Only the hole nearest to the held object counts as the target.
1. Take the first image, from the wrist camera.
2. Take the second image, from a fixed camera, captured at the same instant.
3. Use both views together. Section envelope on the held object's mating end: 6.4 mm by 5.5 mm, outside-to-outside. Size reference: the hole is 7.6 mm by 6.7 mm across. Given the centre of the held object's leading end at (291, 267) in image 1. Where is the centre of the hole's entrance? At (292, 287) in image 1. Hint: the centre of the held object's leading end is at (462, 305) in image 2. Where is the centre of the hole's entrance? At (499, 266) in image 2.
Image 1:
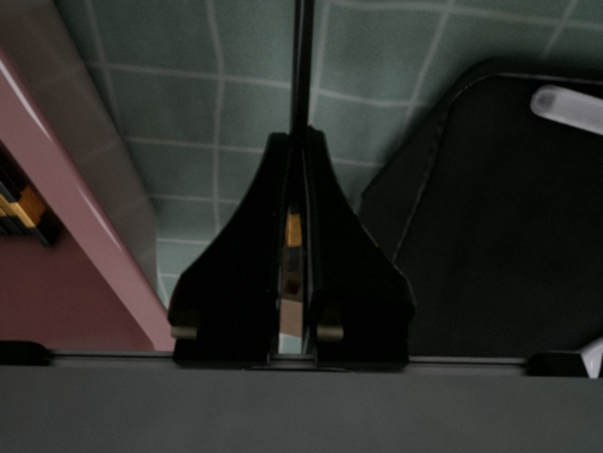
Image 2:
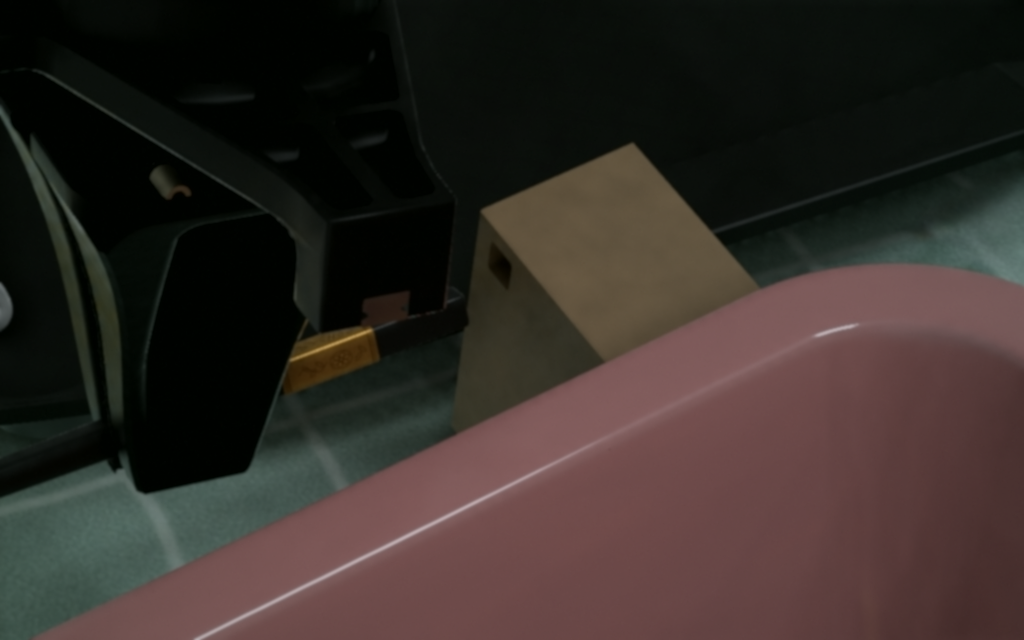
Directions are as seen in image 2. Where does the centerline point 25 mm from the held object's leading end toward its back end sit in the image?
(333, 353)

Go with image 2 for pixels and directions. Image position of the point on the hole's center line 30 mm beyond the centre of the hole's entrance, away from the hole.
(355, 331)

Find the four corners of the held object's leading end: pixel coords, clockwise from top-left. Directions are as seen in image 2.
(452, 284), (465, 294), (472, 326), (459, 316)

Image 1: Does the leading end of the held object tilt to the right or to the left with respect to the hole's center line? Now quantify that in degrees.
7° left

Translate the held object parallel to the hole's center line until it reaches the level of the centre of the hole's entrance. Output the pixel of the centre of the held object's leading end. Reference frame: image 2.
(500, 288)

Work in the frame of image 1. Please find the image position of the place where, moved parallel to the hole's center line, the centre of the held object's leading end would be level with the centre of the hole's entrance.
(293, 277)

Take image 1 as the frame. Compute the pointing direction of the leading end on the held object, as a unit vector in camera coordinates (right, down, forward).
[-0.05, 0.70, 0.71]

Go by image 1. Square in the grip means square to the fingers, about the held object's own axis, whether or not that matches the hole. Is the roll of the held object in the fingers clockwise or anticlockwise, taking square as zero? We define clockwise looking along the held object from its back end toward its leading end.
anticlockwise

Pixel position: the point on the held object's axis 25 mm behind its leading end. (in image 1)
(293, 228)

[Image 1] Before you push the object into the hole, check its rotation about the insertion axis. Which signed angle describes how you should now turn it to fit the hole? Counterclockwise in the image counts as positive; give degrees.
-29°

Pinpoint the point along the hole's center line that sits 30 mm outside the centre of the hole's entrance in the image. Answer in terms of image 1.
(285, 244)

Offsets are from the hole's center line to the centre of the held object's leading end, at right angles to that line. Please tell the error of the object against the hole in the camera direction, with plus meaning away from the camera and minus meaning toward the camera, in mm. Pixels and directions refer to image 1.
+5.1 mm

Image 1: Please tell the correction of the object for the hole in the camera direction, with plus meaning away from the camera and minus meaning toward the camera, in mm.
-5.1 mm

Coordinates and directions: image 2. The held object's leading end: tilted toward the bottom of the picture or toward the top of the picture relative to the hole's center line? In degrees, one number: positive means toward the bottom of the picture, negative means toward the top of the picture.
4
